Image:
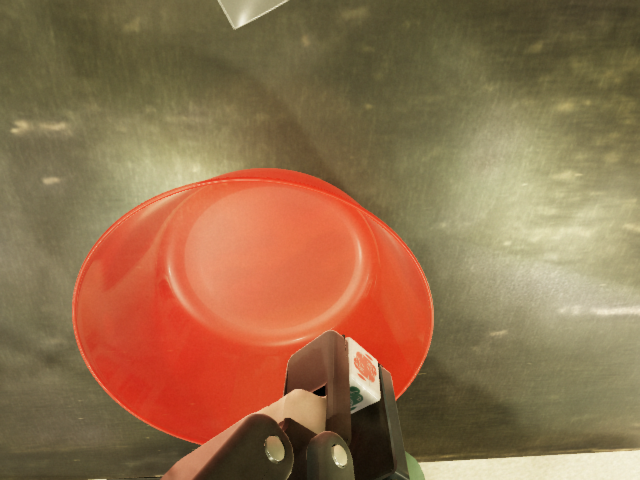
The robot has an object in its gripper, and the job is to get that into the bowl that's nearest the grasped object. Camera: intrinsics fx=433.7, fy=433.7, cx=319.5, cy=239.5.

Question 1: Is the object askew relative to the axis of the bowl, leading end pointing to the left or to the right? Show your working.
Leading end at (345,357)
10 mm back along its center line: (346,382)
If it were straight, that would be at (348,380)
The difference has a component of 2.4 px to the left
At about 3.12 px/mm, that's 2.4 / 3.12 = 0.8 mm
Its tail end leans asin(0.8 / 10) = 5° that way, so its leading end points to the right
So: Right

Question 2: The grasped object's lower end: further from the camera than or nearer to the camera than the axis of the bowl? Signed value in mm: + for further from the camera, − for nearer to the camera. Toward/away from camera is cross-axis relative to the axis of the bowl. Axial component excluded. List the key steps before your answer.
Leading end at (345,357), bowl at (257,342)
Gap along the axis ≈ 3.4 mm
Pushed straight in, it lands at (344,350)
Its miss has a component of 9.6 px further from the camera
Scale that way ≈ 2.18 px/mm
Offset = 9.6 / 2.18 = 4.4 mm
So: 4.4

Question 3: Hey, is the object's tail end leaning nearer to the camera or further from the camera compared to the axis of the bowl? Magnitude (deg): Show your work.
If it were straight, the object would be seen about 46° from end-on
It's seen about 50° from end-on
Its tail end leans 50 - 46 = 4° further from the camera, so its leading end points nearer to the camera
So: 4° further

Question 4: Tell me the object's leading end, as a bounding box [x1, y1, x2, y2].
[312, 334, 379, 378]

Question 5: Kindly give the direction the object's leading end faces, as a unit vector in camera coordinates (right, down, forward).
[0.04, -0.57, 0.82]

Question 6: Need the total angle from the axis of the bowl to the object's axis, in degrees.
6
